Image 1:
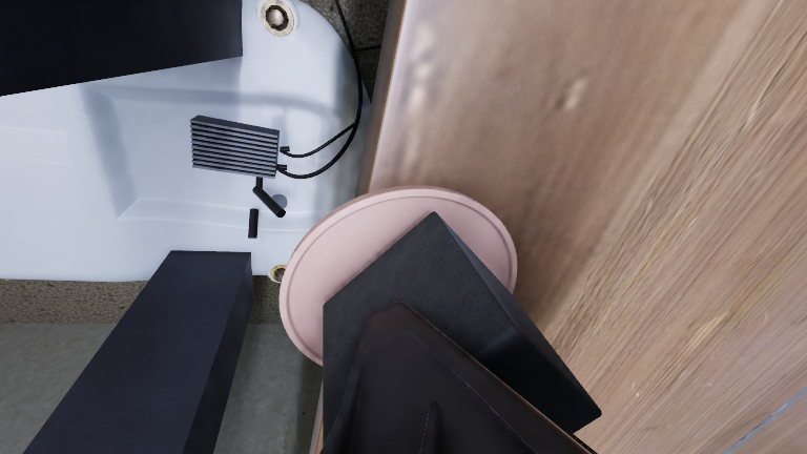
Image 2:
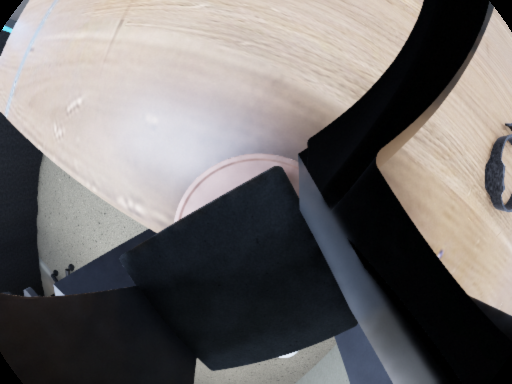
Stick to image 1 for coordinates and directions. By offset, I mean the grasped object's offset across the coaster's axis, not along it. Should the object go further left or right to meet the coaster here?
left
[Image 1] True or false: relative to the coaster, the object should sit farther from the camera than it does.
True
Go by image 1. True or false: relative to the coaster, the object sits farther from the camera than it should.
False
